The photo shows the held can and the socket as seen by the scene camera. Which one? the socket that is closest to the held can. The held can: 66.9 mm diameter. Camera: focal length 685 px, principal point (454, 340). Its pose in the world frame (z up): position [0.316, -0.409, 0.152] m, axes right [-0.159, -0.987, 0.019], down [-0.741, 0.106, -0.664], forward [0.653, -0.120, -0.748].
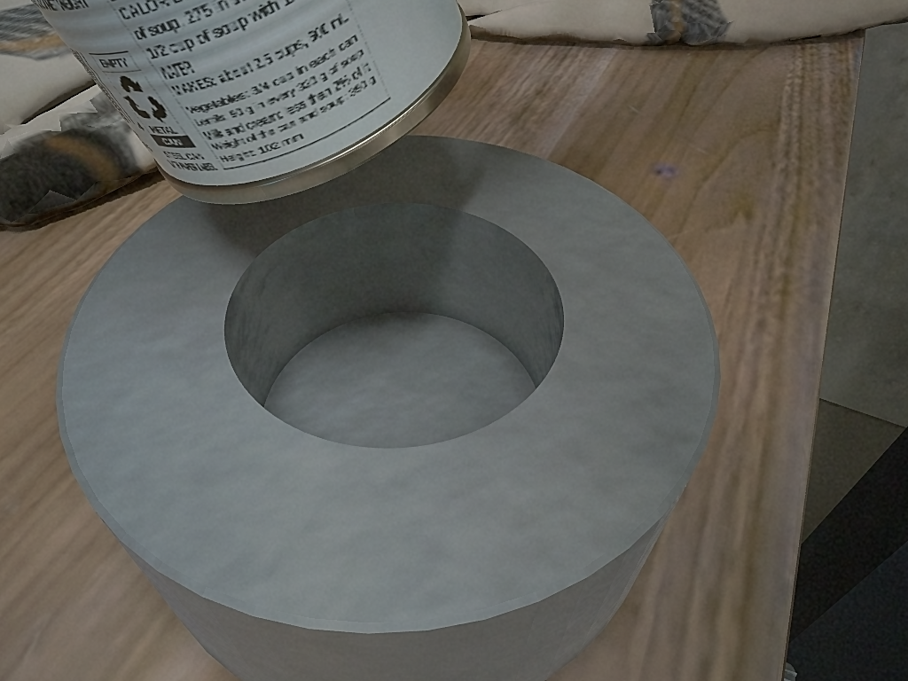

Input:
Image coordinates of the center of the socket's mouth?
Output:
(396, 305)

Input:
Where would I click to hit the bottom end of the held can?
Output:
(312, 91)

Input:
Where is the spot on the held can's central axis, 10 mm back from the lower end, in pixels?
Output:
(288, 45)

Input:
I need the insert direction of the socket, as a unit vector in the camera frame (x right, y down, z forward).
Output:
[-0.02, 0.66, 0.75]

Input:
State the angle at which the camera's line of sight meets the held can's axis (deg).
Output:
65.6 degrees

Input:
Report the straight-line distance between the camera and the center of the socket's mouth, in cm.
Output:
13.9 cm

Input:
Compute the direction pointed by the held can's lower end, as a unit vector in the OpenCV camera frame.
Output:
[0.30, 0.61, 0.73]

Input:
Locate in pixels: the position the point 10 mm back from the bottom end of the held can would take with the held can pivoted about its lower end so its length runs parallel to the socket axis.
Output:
(305, 42)

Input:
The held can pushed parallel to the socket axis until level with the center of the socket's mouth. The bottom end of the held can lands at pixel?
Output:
(329, 207)

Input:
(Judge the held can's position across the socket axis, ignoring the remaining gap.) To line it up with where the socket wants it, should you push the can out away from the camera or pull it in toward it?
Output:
Pull in

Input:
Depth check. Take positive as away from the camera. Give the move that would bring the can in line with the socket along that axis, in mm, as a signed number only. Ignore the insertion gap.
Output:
-33.9

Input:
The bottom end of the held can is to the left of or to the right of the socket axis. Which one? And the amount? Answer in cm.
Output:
Left, 1.21 cm

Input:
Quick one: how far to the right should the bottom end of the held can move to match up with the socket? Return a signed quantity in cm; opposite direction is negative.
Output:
+1.21

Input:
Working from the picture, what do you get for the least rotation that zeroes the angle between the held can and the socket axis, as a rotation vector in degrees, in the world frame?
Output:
[19, -1, 0]

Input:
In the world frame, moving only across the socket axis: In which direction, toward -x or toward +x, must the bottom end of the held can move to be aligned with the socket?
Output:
-x

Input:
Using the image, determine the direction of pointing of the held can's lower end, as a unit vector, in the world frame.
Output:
[-0.02, -0.32, -0.95]

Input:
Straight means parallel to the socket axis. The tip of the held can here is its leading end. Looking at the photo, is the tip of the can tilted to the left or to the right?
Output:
To the right.
